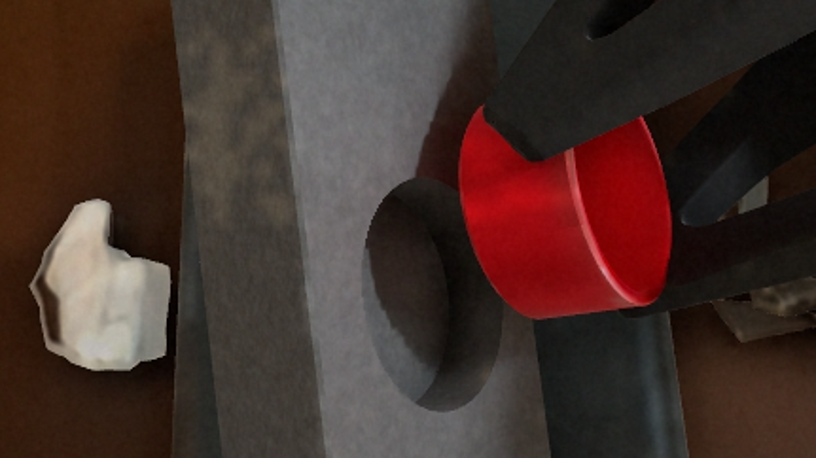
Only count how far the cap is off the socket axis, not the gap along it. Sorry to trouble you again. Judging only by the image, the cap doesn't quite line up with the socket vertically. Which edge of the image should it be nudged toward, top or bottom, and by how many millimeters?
Bottom, 9.8 mm

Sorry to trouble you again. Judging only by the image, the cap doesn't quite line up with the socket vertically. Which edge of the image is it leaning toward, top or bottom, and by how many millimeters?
Top, 9.8 mm

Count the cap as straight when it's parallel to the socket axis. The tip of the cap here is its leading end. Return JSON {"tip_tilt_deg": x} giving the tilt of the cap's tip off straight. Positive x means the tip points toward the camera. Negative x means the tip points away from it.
{"tip_tilt_deg": 4.6}

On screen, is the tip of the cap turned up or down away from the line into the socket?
down

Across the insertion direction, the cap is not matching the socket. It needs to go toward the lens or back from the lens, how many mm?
Toward the lens, 11.7 mm.
